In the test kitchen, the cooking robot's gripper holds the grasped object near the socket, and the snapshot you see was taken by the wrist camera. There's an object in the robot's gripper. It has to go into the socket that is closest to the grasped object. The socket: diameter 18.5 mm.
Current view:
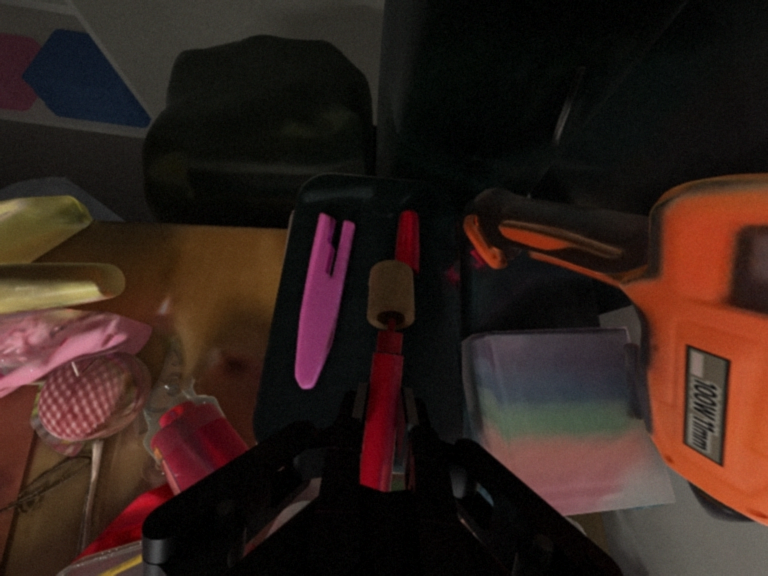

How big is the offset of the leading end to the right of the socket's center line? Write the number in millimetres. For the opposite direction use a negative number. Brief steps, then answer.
Leading end at [392, 318], socket at [390, 318]
Gap along the axis ≈ 0.9 mm
Pushed straight in, it lands at [392, 317]
Its miss has a component of 1.3 px to the right
Scale that way ≈ 1.58 px/mm
Offset = 1.3 / 1.58 = 0.8 mm
So: 0.8
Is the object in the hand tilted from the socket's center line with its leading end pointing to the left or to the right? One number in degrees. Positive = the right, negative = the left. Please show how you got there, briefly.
Leading end at [392, 318]
50 mm back along its center line: [383, 402]
If it were straight, that would be at [390, 400]
The difference has a component of 7.9 px to the left
At about 1.8 px/mm, that's 7.9 / 1.8 = 4.4 mm
Its back end leans asin(4.4 / 50) = 5° that way, so its leading end points to the right
So: 5
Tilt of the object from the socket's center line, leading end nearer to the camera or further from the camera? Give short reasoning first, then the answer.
If it were straight, the object would be seen about 59° from end-on
It's seen about 84° from end-on
Its back end leans 84 - 59 = 25° further from the camera, so its leading end points nearer to the camera
So: Nearer
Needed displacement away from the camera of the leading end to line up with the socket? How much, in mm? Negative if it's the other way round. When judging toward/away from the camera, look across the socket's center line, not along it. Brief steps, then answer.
Leading end at [392, 318], socket at [390, 318]
Gap along the axis ≈ 0.9 mm
Pushed straight in, it lands at [392, 317]
Its miss has a component of 1.4 px nearer to the camera
Scale that way ≈ 0.83 px/mm
Offset = 1.4 / 0.83 = 1.7 mm
So: 1.7
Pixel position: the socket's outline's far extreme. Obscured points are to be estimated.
[390, 325]
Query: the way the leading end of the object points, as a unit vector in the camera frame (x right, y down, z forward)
[0.11, -0.97, 0.21]
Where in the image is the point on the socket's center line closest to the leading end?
[390, 319]
